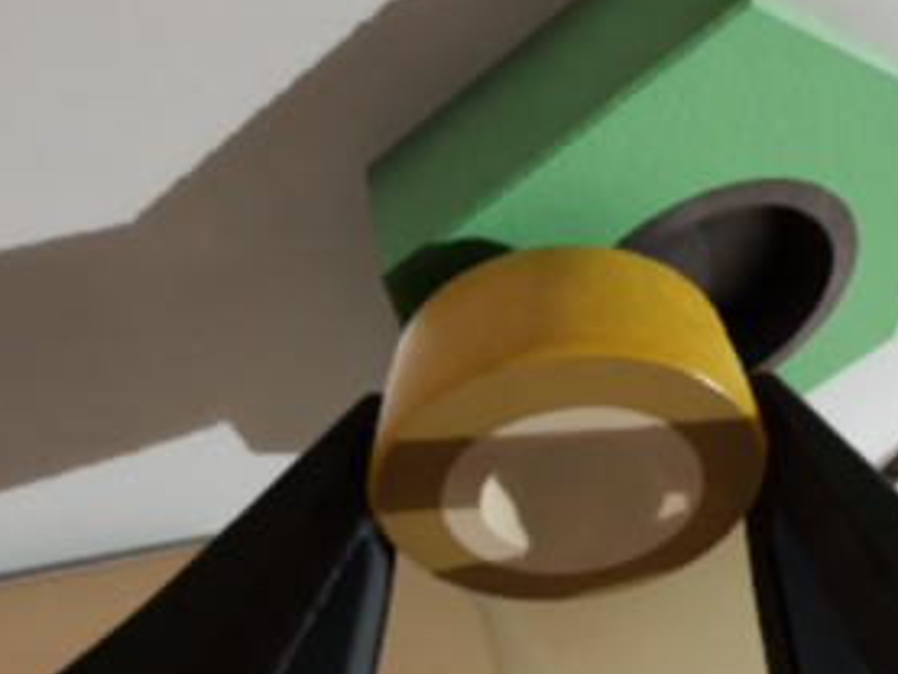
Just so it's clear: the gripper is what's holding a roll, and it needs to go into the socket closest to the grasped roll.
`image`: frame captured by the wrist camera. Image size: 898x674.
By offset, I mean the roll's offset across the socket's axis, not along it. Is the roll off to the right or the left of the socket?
It's off to the left.
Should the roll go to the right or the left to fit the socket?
It should go to the right.
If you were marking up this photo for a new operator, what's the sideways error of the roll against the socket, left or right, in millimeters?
Left, 22.6 mm
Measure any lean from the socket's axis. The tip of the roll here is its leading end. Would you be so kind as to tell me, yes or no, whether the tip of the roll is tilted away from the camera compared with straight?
Yes
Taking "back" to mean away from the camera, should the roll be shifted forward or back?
back
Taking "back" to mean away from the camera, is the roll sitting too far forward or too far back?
too far forward
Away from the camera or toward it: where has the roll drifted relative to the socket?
Toward it
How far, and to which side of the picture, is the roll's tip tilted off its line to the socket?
9° to the right
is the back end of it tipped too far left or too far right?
left
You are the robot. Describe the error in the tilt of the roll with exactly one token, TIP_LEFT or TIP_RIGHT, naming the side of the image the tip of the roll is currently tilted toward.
TIP_RIGHT
